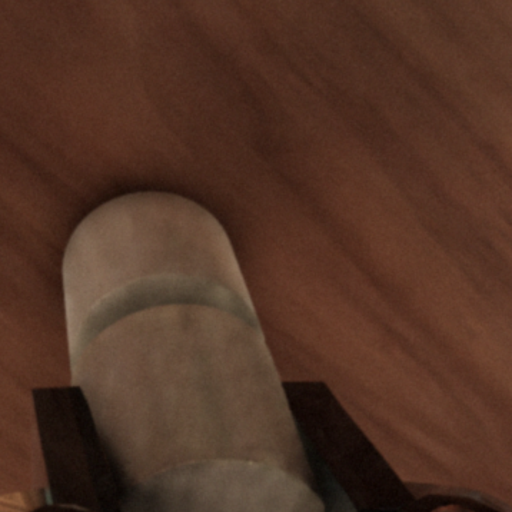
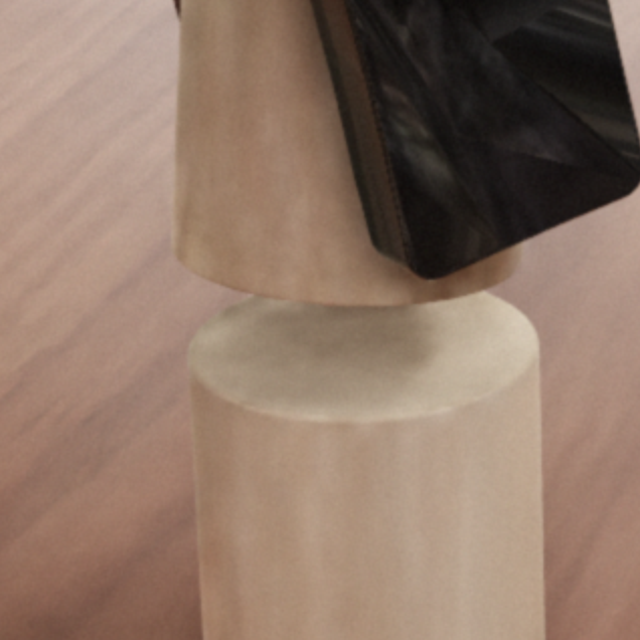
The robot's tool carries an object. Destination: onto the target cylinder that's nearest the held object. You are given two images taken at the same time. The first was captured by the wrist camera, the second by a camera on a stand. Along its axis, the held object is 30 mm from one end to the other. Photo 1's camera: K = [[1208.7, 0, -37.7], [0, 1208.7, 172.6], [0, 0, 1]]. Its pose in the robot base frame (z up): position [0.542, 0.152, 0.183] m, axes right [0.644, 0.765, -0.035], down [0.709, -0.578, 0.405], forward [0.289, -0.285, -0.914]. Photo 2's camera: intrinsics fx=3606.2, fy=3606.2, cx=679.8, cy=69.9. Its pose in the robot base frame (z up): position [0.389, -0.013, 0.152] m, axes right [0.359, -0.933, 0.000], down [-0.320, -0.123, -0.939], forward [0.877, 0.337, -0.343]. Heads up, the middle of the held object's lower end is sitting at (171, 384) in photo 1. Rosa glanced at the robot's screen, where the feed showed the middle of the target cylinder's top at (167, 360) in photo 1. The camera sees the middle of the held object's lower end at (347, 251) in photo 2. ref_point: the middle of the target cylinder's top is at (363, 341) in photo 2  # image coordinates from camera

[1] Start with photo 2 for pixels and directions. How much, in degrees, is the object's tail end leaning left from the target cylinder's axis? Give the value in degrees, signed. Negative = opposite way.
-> -4
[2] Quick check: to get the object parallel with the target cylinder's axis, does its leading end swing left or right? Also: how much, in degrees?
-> Right, 4°
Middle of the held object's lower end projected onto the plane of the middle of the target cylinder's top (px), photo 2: (350, 347)
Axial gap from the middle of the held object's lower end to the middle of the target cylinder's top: 9 mm
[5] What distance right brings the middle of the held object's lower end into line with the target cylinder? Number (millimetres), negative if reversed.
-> 1
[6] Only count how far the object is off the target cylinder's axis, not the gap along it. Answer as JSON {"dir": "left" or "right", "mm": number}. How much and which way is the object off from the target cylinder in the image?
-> {"dir": "left", "mm": 1}
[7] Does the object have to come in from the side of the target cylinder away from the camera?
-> No
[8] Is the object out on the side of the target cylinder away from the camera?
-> No
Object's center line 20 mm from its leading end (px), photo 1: (198, 487)
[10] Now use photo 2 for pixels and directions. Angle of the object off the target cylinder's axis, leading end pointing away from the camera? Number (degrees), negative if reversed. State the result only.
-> -5
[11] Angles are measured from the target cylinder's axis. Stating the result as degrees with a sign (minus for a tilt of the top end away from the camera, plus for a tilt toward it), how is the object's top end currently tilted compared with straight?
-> -5°
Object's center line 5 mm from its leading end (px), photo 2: (349, 192)
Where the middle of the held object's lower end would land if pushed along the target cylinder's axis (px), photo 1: (164, 352)
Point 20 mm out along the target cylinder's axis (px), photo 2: (356, 114)
